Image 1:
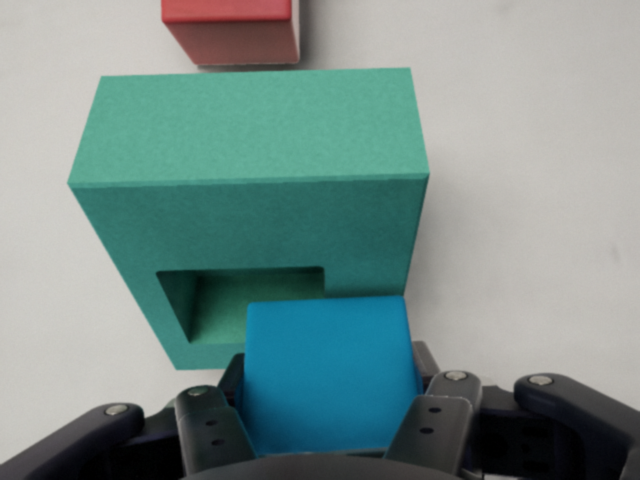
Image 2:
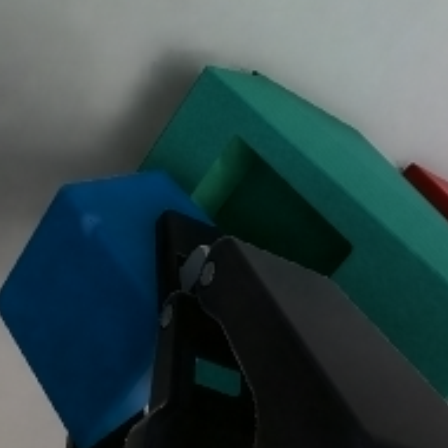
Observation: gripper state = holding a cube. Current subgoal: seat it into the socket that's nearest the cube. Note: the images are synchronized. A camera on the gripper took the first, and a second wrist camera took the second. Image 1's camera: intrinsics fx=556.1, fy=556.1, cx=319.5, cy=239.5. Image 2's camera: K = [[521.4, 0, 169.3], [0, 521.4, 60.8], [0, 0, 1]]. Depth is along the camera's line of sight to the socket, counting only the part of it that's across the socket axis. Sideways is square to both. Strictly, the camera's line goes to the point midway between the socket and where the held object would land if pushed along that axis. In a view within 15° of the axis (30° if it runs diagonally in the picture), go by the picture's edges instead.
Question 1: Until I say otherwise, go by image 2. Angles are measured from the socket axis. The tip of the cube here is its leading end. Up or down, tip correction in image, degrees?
Down 3°

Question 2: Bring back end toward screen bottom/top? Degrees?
Toward screen top, 3°

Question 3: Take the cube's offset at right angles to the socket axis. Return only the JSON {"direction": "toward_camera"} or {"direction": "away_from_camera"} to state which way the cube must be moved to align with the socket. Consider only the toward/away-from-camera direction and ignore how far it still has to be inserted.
{"direction": "toward_camera"}

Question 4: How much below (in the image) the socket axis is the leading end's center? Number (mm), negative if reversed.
+1.4

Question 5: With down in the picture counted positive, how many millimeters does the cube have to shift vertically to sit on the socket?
-1.4 mm

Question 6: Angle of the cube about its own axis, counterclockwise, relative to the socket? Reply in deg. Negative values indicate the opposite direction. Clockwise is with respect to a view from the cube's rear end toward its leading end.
+1

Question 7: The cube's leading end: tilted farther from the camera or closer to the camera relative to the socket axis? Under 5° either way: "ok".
ok

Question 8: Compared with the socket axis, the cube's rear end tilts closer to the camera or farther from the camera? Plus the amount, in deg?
Closer, 1°
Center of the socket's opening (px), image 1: (249, 309)
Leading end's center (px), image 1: (327, 335)
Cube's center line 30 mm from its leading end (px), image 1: (331, 419)
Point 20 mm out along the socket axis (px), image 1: (246, 366)
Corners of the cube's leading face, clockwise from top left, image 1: (247, 300), (404, 292), (393, 365), (264, 371)
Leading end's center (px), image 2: (173, 269)
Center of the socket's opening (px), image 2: (245, 243)
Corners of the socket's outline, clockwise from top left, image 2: (235, 132), (355, 247), (256, 363), (159, 239)
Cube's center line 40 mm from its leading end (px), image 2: (93, 303)
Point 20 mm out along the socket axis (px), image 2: (212, 252)
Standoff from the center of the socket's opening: 4.2 mm
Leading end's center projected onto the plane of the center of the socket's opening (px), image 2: (180, 267)
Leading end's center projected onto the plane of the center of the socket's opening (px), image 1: (326, 324)

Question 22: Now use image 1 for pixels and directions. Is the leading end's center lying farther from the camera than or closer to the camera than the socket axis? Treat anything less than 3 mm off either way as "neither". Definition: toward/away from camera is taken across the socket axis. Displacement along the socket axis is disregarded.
Farther

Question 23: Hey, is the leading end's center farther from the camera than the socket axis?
Yes
